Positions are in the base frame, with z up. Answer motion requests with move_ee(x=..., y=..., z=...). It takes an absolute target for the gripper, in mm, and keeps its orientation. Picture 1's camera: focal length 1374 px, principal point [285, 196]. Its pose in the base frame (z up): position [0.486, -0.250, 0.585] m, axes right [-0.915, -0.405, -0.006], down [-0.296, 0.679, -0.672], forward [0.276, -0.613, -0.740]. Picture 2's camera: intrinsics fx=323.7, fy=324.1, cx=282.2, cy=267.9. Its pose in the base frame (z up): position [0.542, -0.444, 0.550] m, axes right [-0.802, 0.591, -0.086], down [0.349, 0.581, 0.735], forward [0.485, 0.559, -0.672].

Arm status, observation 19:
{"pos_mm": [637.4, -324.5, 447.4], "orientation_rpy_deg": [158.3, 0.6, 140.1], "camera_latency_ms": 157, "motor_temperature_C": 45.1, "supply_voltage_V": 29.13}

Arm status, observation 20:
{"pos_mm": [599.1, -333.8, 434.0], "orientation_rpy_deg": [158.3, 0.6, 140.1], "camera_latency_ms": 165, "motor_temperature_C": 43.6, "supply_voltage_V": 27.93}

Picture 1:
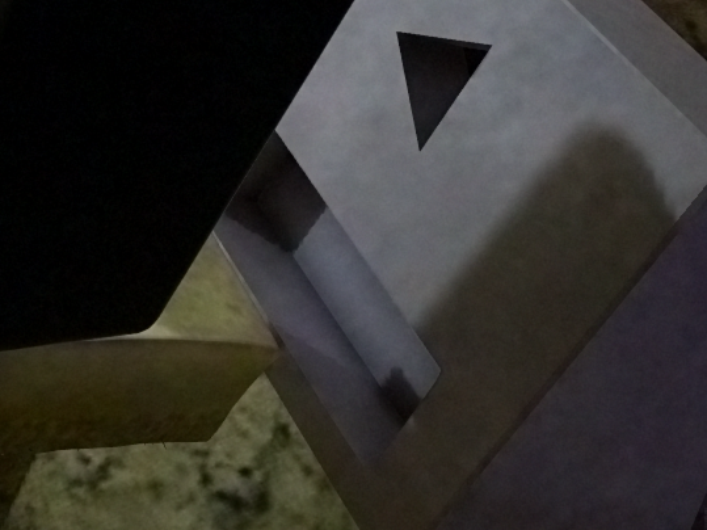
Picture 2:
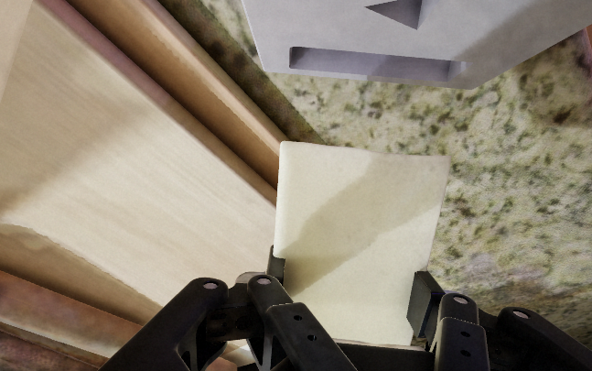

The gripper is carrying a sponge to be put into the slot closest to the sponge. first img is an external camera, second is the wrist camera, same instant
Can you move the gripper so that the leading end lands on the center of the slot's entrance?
move_ee(x=581.7, y=-353.3, z=411.0)

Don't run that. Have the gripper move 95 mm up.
move_ee(x=599.1, y=-333.8, z=529.0)
